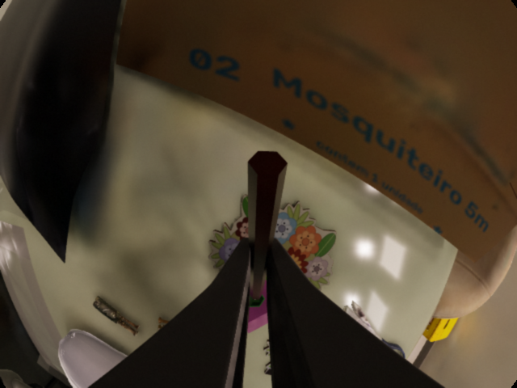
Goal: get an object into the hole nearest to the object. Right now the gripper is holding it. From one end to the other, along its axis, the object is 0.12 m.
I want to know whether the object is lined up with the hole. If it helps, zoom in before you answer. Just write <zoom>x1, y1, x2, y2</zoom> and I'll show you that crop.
<zoom>210, 250, 310, 350</zoom>
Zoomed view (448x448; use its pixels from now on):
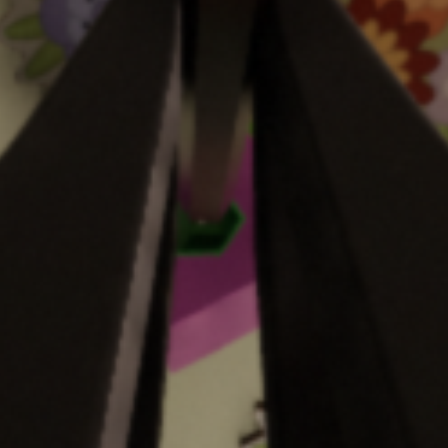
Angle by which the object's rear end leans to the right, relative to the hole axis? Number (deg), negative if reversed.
+2.9
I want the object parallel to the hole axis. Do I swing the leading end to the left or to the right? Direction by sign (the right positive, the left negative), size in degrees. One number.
+2.9
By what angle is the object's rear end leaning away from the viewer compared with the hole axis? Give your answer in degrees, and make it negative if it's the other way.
-8.8
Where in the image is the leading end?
(203, 220)
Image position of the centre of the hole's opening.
(200, 220)
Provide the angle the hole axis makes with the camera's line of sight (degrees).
20.2°
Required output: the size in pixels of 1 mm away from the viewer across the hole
6.1
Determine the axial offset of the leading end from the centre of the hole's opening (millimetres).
1.0 mm
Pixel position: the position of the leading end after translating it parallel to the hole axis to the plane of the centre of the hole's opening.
(203, 222)
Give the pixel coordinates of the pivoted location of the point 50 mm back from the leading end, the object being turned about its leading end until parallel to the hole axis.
(177, 60)
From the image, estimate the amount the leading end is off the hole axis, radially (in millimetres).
0.6 mm
